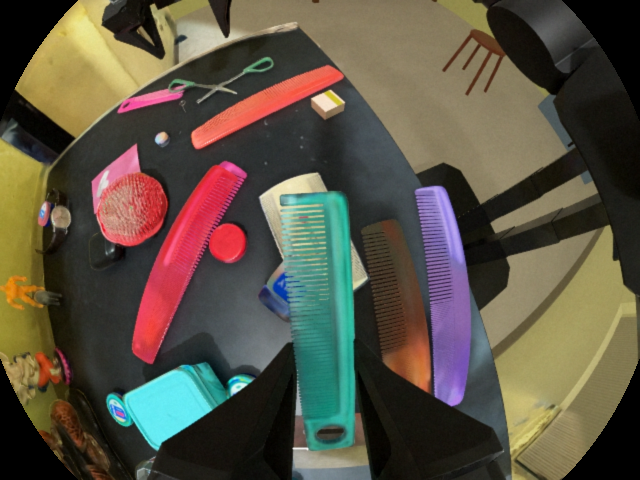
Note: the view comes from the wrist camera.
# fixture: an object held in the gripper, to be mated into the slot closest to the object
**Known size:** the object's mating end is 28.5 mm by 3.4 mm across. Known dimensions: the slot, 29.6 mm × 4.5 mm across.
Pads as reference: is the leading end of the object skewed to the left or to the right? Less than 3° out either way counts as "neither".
neither
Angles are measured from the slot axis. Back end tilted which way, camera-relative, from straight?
Away from the camera.
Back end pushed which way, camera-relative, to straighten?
Toward the camera.
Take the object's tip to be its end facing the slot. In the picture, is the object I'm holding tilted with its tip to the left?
No
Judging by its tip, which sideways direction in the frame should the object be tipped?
Left
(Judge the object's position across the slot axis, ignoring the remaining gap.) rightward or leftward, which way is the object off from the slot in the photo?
rightward
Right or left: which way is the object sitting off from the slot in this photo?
right
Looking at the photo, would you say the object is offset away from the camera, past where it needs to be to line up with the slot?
No
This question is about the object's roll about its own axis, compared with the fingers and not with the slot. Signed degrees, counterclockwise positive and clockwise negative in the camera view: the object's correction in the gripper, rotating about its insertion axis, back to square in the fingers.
-6°
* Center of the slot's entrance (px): (324, 431)
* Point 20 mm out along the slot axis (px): (324, 415)
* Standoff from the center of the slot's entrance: 10.0 mm
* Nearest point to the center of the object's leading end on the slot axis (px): (324, 423)
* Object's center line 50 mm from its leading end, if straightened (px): (333, 399)
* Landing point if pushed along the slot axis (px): (331, 454)
